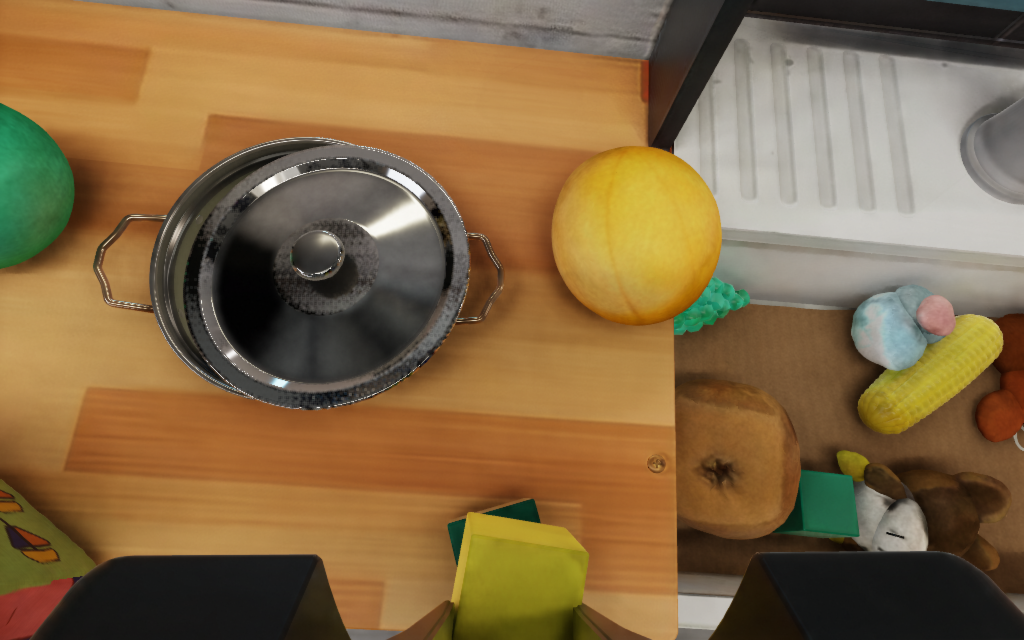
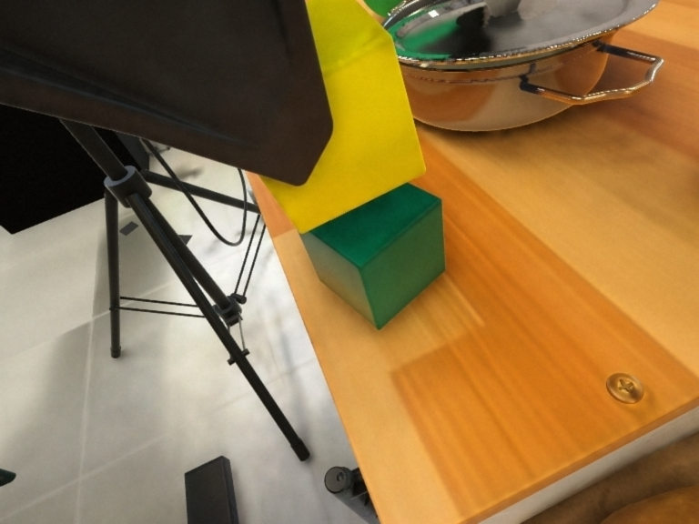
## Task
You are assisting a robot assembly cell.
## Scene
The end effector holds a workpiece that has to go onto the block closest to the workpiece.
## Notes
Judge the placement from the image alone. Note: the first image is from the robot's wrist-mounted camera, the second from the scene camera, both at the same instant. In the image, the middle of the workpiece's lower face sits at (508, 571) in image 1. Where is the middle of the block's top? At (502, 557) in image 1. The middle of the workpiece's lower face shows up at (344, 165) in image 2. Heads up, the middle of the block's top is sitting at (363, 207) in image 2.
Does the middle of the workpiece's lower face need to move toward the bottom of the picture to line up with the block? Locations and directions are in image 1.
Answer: No

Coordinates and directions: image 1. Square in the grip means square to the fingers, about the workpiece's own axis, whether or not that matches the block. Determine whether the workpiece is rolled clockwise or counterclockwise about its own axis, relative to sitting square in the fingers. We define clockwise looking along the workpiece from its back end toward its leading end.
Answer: Clockwise

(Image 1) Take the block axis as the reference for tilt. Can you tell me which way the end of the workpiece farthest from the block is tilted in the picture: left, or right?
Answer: Right

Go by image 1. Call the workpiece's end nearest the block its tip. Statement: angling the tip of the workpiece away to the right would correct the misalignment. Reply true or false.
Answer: true

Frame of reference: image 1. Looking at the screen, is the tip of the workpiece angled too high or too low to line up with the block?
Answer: Too high

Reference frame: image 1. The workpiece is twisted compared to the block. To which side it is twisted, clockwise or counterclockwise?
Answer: Clockwise

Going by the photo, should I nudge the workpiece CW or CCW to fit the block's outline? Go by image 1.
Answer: Nudge it 24° CCW.
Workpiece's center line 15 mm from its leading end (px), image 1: (514, 588)
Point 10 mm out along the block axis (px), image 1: (504, 561)
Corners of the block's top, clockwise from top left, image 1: (446, 522), (535, 497), (560, 593), (468, 621)
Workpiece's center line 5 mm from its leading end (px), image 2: (336, 149)
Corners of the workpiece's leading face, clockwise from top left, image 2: (278, 159), (380, 106), (428, 173), (301, 236)
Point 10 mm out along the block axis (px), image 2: (355, 176)
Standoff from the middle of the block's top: 14.7 mm
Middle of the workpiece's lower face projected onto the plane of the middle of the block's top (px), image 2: (357, 212)
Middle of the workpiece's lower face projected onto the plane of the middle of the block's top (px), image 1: (505, 565)

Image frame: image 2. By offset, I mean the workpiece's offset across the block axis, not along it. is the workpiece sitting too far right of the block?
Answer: no

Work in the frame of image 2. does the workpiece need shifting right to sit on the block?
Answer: yes
